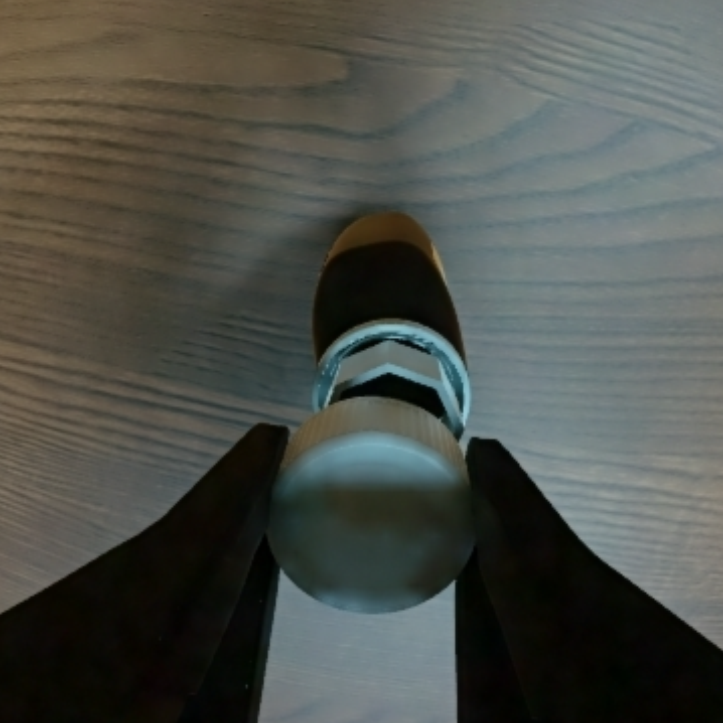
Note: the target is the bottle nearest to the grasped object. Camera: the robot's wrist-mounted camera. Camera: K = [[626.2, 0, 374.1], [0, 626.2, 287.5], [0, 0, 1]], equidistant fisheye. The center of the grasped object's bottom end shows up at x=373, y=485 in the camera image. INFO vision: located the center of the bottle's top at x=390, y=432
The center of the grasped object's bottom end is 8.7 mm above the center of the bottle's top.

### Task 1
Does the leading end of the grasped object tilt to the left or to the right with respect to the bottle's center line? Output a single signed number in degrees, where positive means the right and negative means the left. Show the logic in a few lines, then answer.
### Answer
Leading end at x=373, y=485
10 mm back along its center line: x=371, y=514
If it were straight, that would be at x=371, y=520
The difference has a component of 0.5 px to the right
At about 7.03 px/mm, that's 0.5 / 7.03 = 0.1 mm
Its back end leans asin(0.1 / 10) = 1° that way, so its leading end points to the left
Answer: -1
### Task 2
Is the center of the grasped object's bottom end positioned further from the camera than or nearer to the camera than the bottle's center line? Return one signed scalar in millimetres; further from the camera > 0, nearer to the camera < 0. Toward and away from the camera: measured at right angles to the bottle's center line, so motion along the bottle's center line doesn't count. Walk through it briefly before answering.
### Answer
Leading end at x=373, y=485, bottle at x=390, y=432
Gap along the axis ≈ 8.7 mm
Pushed straight on, it lands at x=375, y=459
Its miss has a component of 27.5 px further from the camera
Scale that way ≈ 5.23 px/mm
Offset = 27.5 / 5.23 = 5.3 mm
Answer: 5.3
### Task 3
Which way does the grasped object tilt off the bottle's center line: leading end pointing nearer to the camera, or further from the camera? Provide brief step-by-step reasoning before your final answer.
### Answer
If it were straight, the grasped object would be seen about 31° from end-on
It's seen about 25° from end-on
Its back end leans 31 - 25 = 6° nearer to the camera, so its leading end points further from the camera
Answer: Further
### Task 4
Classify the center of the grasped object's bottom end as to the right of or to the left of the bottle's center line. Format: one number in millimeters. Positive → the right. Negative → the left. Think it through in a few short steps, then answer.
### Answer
Leading end at x=373, y=485, bottle at x=390, y=432
Gap along the axis ≈ 8.7 mm
Pushed straight on, it lands at x=375, y=459
Its miss has a component of 14.1 px to the left
Scale that way ≈ 5.97 px/mm
Offset = 14.1 / 5.97 = 2.4 mm
Answer: -2.4
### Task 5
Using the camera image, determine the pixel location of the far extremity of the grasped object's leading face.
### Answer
x=370, y=564
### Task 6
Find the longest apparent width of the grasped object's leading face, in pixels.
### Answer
189 px
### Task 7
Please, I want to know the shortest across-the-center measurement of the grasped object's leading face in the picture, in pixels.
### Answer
169 px
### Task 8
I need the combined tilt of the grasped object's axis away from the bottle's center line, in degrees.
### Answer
7 degrees
